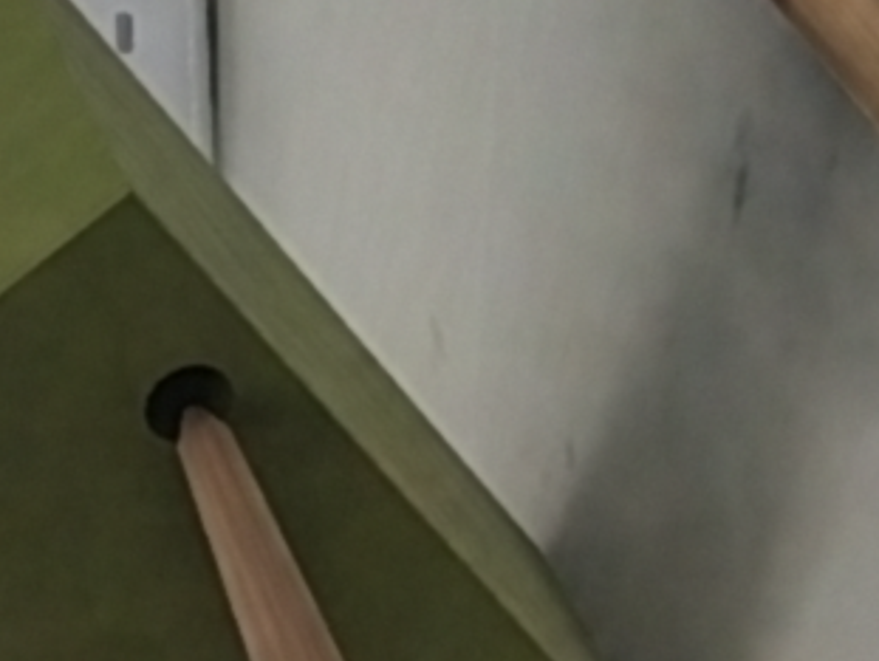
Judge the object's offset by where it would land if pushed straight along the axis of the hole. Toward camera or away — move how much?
0.7 mm toward the camera.
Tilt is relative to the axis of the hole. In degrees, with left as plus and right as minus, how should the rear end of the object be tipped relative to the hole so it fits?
-3°
